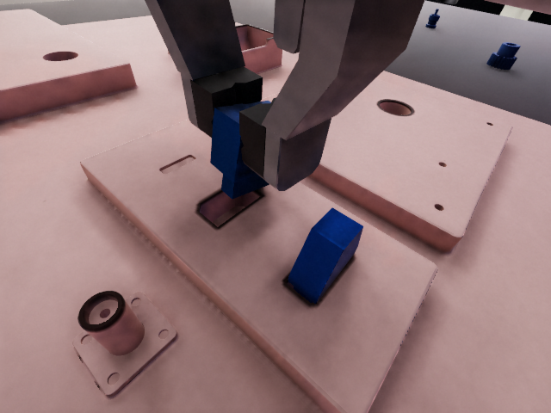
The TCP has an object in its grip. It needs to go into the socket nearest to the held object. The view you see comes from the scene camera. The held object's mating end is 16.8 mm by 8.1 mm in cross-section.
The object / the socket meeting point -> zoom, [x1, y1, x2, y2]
[170, 140, 300, 270]
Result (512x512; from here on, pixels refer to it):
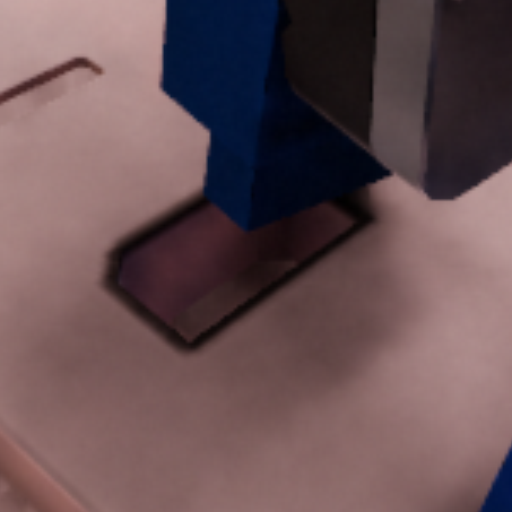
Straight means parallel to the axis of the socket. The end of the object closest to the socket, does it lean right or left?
It leans left.
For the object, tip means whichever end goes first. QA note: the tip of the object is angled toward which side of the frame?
Left
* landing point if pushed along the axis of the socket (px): [293, 205]
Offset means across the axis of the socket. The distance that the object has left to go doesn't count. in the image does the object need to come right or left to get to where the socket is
left
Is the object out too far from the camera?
Yes
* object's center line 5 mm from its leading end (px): [302, 129]
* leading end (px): [293, 178]
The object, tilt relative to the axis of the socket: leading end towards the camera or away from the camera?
towards
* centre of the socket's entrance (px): [234, 240]
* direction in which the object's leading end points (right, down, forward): [-0.22, 0.76, 0.61]
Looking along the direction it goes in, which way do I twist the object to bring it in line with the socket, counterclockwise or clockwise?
Twist it 5° counterclockwise.
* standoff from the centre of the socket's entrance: 3 mm
